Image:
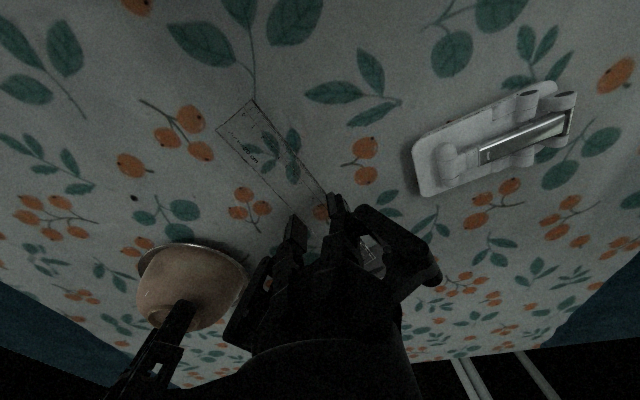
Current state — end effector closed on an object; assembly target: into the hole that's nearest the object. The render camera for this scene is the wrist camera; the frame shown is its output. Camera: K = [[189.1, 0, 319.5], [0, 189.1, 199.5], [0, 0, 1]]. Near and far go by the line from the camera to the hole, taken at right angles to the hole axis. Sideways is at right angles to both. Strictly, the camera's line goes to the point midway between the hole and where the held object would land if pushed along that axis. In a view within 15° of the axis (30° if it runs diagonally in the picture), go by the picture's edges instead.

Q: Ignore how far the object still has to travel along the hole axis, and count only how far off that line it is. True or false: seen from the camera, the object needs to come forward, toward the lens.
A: True
